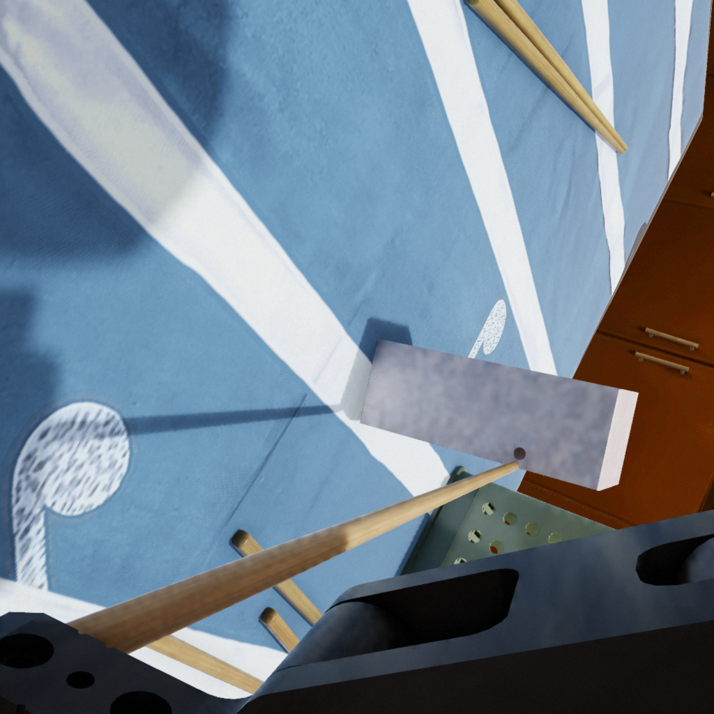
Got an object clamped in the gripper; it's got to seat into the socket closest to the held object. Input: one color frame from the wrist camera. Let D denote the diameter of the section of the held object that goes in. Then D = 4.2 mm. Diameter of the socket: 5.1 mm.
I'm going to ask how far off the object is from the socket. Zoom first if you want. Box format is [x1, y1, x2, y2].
[460, 410, 560, 510]
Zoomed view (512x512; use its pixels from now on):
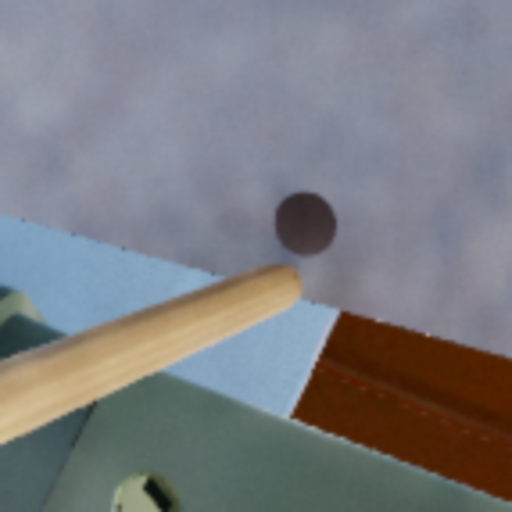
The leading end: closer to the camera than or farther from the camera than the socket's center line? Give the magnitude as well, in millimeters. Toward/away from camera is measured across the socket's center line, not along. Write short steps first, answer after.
Leading end at [286, 282], socket at [305, 224]
Gap along the axis ≈ 1.2 mm
Pushed straight in, it lands at [291, 281]
Its miss has a component of 22.2 px farther from the camera
Scale that way ≈ 12.11 px/mm
Offset = 22.2 / 12.11 = 1.8 mm
=> 1.8 mm farther
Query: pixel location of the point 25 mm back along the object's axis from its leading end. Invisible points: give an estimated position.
[180, 326]
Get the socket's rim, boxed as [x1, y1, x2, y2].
[274, 191, 336, 256]
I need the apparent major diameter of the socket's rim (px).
65
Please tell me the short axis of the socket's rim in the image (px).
61
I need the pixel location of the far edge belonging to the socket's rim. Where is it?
[274, 227]
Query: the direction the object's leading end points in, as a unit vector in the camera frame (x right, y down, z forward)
[0.50, 0.00, 0.86]
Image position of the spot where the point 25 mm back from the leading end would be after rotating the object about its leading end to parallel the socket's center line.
[176, 298]
